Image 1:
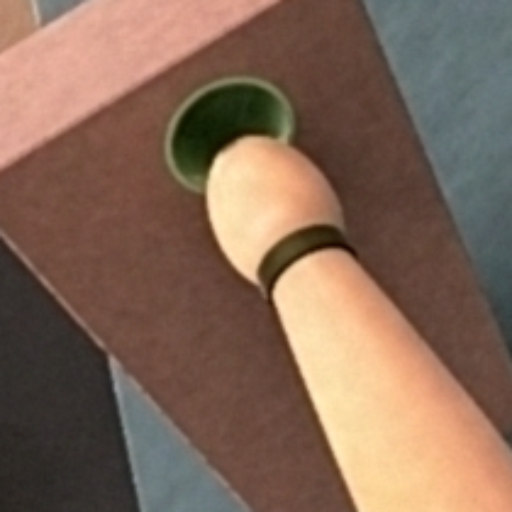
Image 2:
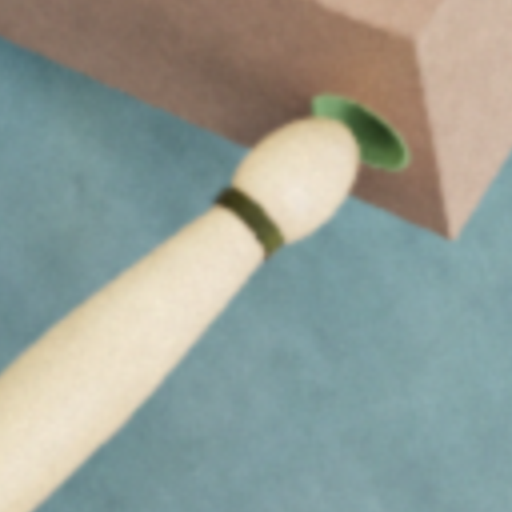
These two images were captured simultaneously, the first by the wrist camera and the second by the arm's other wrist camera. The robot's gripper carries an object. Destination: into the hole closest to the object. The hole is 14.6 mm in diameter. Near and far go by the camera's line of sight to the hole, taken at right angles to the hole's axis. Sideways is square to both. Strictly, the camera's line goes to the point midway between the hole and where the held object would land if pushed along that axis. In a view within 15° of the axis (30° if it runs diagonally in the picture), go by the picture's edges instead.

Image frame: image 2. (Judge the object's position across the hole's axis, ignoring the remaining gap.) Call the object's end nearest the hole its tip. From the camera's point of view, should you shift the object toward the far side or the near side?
The near side

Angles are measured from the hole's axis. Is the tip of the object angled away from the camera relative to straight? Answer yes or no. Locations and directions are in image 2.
no

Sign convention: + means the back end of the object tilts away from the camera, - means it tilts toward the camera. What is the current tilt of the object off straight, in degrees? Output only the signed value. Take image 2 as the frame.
+5

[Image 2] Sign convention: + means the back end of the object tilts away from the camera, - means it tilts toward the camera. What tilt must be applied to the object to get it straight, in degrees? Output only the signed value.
-5

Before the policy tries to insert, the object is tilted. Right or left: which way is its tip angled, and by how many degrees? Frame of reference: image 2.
Right, 11 degrees

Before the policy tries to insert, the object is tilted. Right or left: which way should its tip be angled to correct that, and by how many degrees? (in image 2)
Left, 11 degrees

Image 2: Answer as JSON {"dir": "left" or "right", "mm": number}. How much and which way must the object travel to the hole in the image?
{"dir": "right", "mm": 1.7}

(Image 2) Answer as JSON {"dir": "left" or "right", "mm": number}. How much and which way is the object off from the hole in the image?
{"dir": "left", "mm": 1.7}

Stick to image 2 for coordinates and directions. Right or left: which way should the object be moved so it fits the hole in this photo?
right
